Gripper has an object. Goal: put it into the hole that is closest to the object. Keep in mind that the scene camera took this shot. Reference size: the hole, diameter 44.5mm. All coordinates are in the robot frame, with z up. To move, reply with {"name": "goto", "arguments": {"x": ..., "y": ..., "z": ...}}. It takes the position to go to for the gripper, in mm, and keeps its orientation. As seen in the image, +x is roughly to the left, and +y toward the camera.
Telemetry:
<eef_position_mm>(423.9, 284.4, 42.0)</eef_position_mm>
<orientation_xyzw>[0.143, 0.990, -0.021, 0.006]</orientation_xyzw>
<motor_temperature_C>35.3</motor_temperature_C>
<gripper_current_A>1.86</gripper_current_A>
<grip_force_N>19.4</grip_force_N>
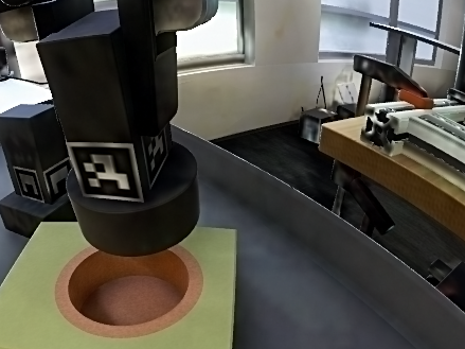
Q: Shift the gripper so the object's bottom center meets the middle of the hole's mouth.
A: {"name": "goto", "arguments": {"x": 429.3, "y": 295.2, "z": 20.7}}
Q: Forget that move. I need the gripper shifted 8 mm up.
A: {"name": "goto", "arguments": {"x": 423.9, "y": 284.4, "z": 50.0}}
